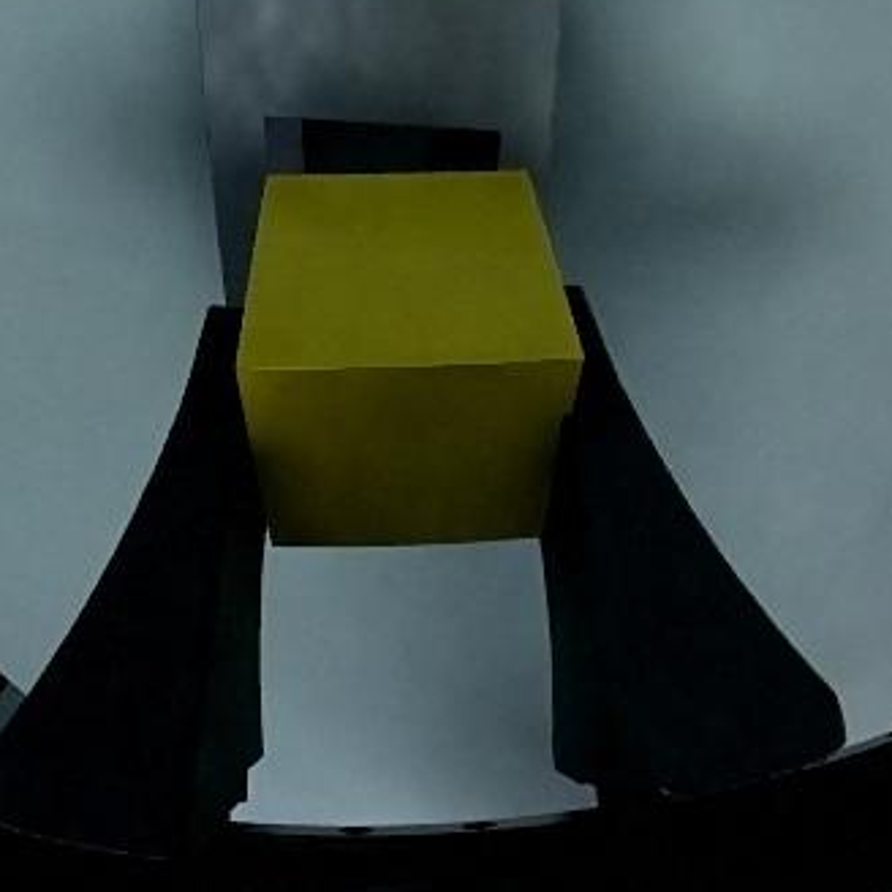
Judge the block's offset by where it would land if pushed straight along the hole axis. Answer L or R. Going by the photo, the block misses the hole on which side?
R

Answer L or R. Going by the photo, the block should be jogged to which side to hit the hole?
L

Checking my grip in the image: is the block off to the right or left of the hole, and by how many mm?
Right, 5 mm

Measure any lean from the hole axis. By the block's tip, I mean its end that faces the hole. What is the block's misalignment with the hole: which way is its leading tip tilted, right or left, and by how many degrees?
Left, 12.6 degrees

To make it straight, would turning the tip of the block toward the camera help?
No

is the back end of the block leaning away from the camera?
yes

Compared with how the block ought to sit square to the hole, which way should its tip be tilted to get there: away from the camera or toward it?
Away from the camera
